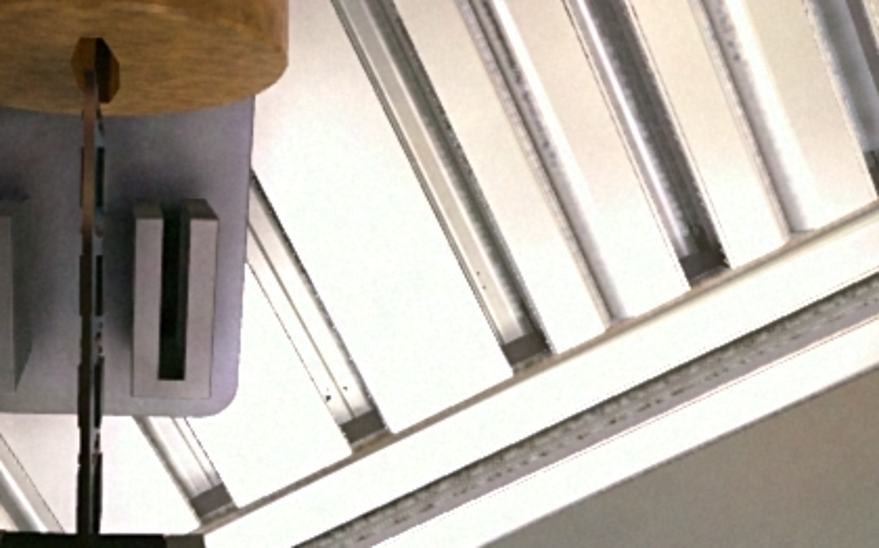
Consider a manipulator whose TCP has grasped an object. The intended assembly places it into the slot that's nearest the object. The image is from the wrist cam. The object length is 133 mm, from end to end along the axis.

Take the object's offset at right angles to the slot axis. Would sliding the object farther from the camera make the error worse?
Yes
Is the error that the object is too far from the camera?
Yes
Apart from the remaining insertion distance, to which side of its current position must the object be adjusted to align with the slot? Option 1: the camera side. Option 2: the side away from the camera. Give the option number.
1
